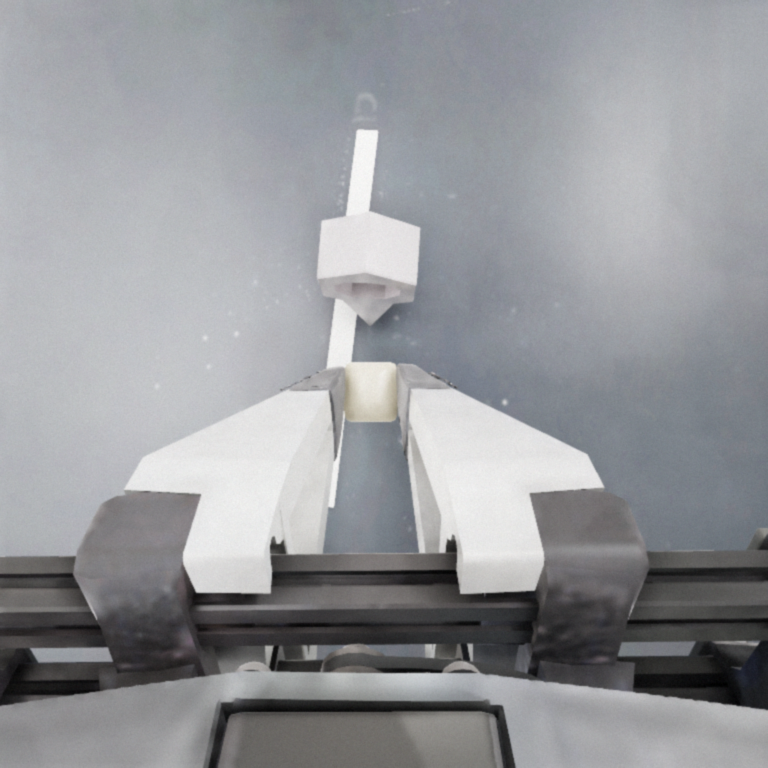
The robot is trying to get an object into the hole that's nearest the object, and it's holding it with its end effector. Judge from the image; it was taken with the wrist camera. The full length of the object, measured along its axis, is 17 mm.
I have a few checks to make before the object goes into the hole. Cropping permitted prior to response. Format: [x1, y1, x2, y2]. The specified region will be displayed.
[250, 240, 470, 460]
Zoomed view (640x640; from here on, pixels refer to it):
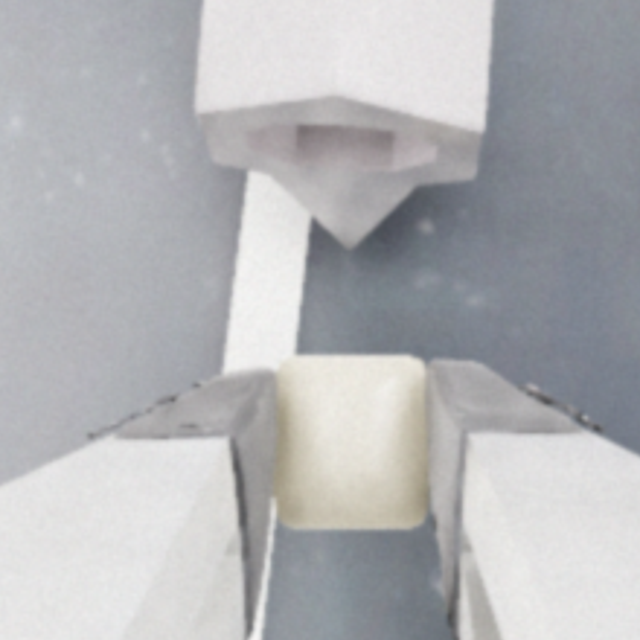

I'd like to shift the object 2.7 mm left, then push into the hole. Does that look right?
No. Swing the object's rear end 4.1° left and 3.2° away from the camera, pivoting on its leading end. Then make that move, and guide it straight in.
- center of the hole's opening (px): (341, 148)
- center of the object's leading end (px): (351, 359)
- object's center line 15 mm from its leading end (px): (351, 505)
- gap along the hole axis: 22.1 mm
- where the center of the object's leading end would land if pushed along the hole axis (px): (367, 150)
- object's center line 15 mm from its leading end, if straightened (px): (341, 506)
